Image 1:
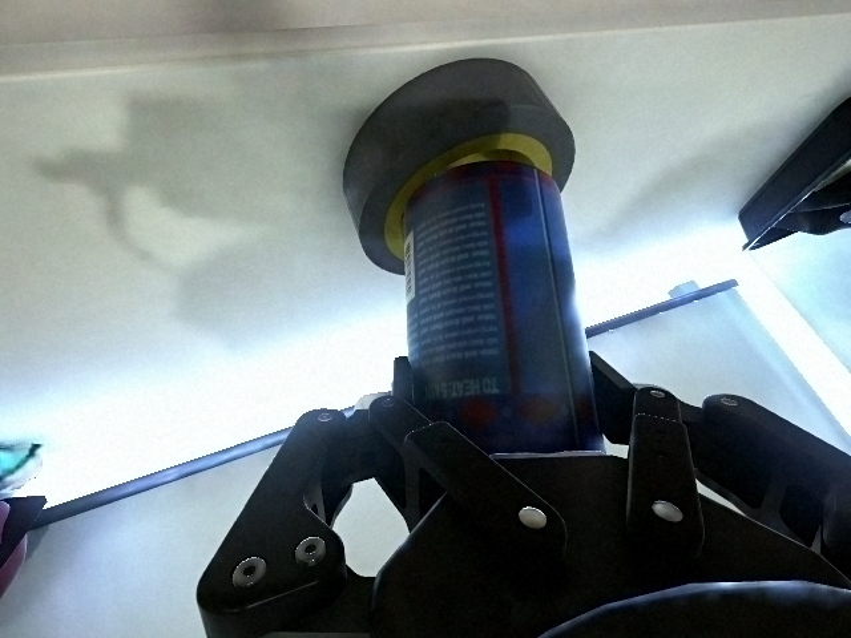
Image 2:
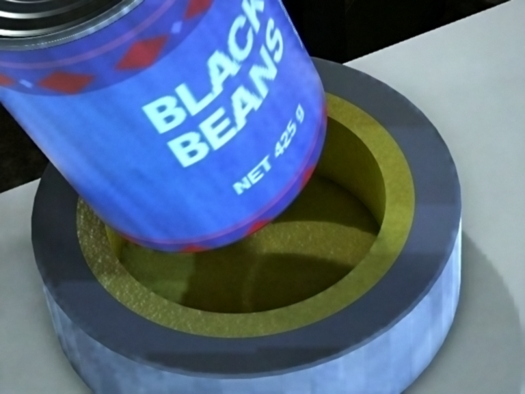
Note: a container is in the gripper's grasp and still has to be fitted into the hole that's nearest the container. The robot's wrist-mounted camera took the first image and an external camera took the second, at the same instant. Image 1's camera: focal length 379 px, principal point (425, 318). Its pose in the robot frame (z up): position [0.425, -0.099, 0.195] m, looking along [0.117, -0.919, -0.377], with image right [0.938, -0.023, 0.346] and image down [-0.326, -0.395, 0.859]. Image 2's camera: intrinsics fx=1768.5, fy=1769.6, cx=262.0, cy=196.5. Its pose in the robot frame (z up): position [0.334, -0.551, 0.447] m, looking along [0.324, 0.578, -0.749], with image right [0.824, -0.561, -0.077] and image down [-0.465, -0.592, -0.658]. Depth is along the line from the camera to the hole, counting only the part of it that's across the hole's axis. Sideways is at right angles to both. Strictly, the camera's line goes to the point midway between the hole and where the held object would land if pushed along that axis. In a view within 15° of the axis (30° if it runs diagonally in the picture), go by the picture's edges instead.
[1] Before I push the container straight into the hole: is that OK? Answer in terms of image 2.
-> Not yet. Tilt the container's rear end 13° right and 13° away from the camera, pivoting on its leading end. Move the container 9.5 mm right and 14.1 mm towards the camera. Then slide it straight in.
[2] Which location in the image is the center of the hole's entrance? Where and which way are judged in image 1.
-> (468, 211)
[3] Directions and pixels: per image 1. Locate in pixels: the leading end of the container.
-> (479, 212)
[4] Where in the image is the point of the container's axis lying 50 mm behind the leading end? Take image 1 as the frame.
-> (489, 310)
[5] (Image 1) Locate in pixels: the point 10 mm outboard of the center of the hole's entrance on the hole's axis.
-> (476, 225)
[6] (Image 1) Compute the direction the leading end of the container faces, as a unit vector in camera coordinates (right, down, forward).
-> [-0.04, -0.95, 0.31]
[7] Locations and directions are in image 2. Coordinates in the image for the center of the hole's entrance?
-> (244, 201)
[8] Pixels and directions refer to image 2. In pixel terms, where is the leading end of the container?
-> (200, 133)
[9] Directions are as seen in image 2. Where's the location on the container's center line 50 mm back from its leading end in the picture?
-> (141, 44)
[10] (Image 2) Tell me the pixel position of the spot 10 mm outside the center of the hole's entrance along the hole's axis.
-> (241, 177)
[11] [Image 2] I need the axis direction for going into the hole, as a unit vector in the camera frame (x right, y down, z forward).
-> [0.08, 0.66, 0.75]
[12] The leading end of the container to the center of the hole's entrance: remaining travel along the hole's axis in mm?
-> 14.6 mm
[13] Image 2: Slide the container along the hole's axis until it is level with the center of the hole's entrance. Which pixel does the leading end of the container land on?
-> (206, 168)
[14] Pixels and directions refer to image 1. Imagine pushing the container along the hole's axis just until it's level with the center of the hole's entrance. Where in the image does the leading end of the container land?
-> (468, 190)
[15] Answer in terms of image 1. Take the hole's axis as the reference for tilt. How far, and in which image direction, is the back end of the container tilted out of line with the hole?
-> 19° to the left
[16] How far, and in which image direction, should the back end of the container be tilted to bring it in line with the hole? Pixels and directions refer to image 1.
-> 19° to the right
